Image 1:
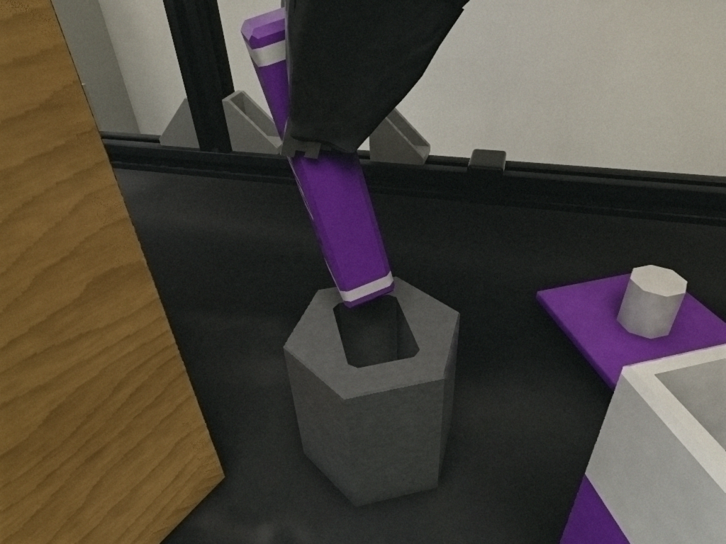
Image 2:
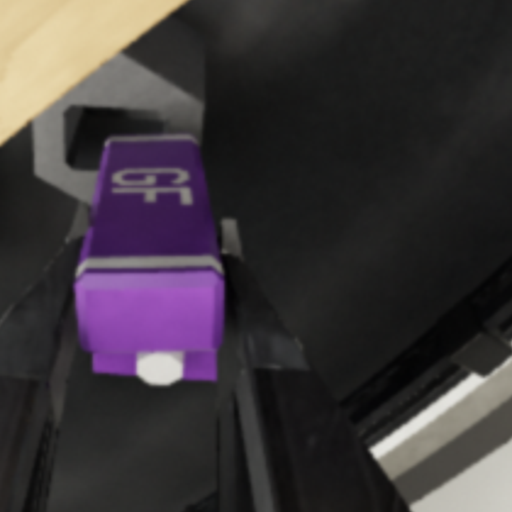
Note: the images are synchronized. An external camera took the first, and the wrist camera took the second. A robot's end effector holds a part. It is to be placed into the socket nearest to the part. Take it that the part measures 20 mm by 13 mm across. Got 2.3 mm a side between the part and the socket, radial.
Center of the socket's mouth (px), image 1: x=373, y=328
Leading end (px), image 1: x=361, y=282
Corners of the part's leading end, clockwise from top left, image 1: x=329, y=272, x=373, y=254, x=398, y=293, x=348, y=313
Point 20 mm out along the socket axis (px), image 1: x=370, y=263
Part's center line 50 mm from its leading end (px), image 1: x=298, y=89
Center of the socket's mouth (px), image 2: x=115, y=141
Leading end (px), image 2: x=152, y=159
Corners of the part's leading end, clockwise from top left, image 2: x=105, y=132, x=196, y=130, x=196, y=185, x=108, y=187
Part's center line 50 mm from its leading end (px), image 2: x=150, y=269
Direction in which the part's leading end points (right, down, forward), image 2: [0.01, -0.35, 0.94]
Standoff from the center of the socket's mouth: 8.2 mm
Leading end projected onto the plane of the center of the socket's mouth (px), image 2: x=154, y=141
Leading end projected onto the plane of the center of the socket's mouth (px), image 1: x=363, y=306
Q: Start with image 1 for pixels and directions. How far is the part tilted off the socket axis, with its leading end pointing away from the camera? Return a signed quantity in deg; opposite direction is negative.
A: -1
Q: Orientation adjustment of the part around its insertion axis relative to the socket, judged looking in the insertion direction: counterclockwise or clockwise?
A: clockwise
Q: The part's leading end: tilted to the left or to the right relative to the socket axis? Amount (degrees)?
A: Right, 12°
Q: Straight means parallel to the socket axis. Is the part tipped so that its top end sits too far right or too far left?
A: left
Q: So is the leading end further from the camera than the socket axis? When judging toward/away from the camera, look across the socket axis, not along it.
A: Yes
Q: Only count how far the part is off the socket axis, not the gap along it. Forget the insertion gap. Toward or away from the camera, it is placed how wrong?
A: Too far away from the camera
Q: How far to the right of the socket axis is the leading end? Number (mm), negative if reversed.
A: -2.4
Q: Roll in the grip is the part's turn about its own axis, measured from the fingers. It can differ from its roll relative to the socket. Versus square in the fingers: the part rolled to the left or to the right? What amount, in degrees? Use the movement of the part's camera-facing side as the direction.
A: Right, 7°
